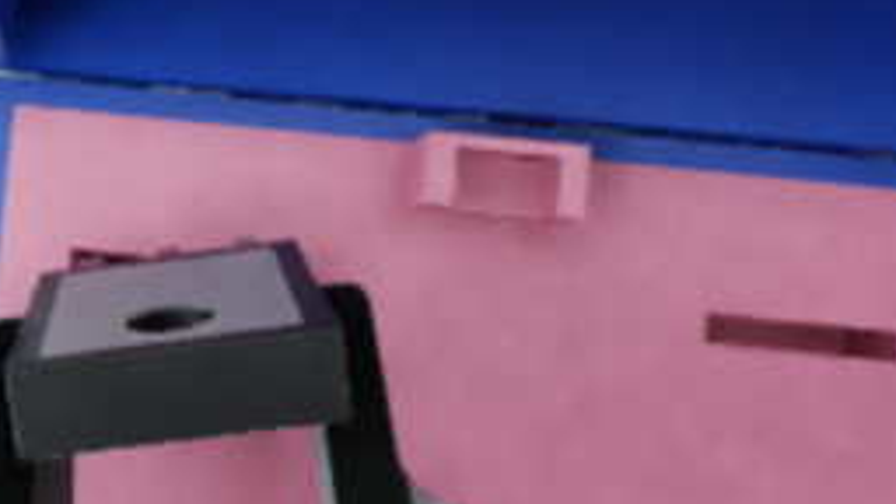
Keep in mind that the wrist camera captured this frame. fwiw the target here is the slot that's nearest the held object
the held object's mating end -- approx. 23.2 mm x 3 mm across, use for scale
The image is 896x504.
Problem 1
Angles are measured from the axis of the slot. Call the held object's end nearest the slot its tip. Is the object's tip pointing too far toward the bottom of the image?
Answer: No
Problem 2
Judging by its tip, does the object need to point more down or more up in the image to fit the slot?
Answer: down
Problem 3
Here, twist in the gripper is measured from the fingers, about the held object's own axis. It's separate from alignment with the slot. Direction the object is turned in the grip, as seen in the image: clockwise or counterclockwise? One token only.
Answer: counterclockwise
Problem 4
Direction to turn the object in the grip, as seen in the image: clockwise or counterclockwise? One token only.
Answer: clockwise
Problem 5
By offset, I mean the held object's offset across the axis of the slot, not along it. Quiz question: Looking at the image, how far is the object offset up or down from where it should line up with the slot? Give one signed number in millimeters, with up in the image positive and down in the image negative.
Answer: +3 mm
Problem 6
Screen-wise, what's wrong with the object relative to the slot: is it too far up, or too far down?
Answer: It's too far up on the screen.
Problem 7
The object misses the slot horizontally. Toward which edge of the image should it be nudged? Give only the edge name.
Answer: left
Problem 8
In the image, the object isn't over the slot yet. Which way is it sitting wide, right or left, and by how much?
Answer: Right, 1 mm
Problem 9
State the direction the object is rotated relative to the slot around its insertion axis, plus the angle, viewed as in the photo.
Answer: counterclockwise, 14°
